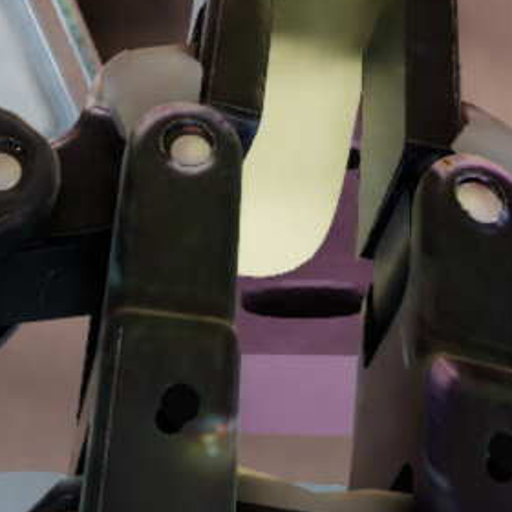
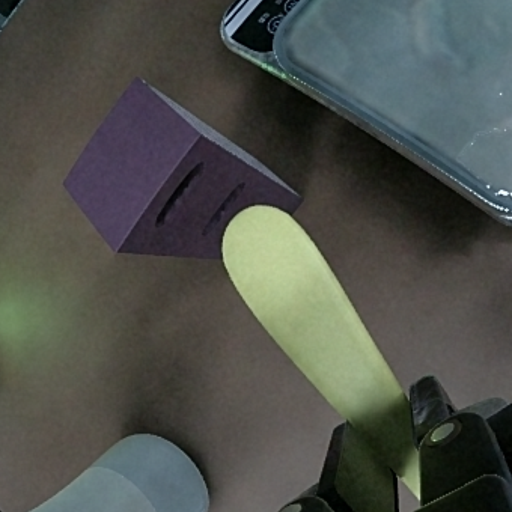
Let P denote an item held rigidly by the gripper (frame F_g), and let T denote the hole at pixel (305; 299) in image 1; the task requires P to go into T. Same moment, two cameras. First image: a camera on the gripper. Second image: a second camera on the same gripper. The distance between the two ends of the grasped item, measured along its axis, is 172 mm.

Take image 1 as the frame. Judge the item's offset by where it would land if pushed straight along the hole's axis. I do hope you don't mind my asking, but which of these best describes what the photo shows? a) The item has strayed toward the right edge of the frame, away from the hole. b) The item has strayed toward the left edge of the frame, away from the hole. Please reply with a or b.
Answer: b
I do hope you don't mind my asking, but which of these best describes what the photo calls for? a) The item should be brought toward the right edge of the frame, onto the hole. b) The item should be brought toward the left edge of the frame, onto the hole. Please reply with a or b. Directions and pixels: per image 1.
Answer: a
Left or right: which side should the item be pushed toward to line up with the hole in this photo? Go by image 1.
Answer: right
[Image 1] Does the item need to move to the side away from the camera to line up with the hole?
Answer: Yes
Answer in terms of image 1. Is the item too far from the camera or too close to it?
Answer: Too close to the camera, by 3.6 mm.
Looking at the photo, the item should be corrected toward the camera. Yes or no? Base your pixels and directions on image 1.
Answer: No
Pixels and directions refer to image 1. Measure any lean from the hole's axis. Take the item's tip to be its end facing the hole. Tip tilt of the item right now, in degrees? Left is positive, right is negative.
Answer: +16°
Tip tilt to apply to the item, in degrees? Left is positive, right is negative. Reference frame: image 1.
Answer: -16°
